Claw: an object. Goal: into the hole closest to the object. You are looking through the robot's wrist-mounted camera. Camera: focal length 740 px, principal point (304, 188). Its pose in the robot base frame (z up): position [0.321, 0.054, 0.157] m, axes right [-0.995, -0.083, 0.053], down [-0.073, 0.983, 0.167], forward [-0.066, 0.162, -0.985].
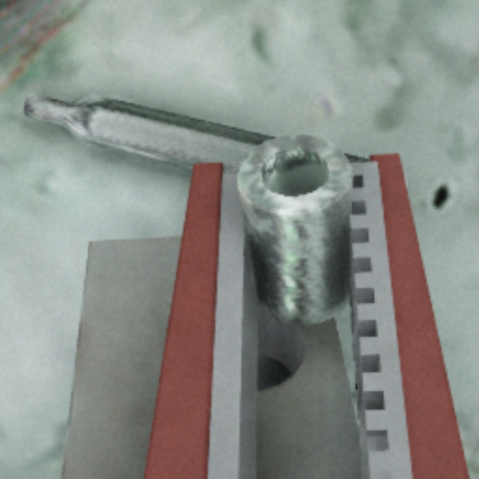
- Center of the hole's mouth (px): (246, 344)
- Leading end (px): (304, 289)
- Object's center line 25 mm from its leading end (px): (294, 172)
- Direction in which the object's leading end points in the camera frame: [0.05, 0.66, 0.75]
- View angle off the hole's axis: 36°
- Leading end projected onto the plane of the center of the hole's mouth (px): (300, 342)

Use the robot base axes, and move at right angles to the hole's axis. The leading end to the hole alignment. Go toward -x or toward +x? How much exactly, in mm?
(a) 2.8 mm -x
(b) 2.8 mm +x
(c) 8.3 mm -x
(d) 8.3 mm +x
d

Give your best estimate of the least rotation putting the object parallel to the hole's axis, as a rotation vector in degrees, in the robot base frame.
[7, -3, -5]

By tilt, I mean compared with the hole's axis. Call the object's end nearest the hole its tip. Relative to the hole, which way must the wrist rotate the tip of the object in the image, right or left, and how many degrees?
Left, 6 degrees

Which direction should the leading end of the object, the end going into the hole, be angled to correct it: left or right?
left

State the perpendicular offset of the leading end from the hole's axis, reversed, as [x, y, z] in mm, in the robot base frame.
[8.3, 0.7, 0.4]

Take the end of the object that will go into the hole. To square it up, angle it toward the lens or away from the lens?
Toward the lens

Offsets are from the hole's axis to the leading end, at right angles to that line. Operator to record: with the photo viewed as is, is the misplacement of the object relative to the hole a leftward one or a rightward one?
Rightward
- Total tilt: 9°
